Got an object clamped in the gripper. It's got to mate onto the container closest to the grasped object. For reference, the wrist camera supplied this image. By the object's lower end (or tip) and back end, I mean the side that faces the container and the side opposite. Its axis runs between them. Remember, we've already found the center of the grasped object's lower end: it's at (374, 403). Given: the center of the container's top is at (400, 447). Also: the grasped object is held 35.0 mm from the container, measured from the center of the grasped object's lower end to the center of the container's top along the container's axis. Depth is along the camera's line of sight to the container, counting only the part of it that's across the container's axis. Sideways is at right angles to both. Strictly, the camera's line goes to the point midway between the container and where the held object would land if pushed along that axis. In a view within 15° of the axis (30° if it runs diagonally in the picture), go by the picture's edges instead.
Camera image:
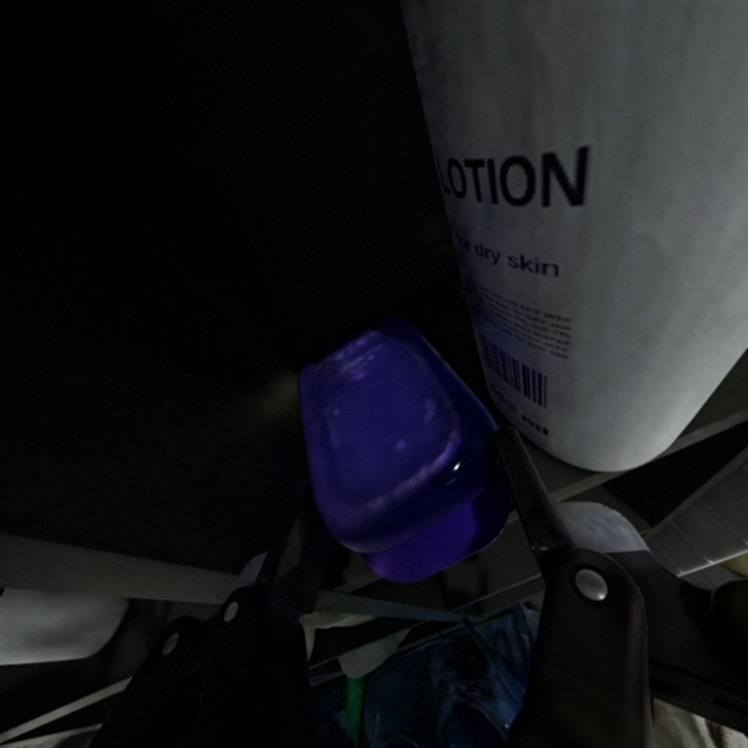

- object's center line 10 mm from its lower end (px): (363, 392)
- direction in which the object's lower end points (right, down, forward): [0.48, 0.58, 0.66]
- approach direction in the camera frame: [0.40, 0.62, 0.67]
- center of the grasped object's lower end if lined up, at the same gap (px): (373, 412)
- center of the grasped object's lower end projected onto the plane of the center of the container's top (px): (400, 439)
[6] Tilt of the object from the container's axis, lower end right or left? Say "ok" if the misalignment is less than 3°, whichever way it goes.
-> right
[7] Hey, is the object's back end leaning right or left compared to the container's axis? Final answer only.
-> left
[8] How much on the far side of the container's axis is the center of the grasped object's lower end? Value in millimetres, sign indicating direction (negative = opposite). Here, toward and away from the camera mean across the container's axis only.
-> 3.6
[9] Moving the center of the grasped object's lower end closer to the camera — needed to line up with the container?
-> yes
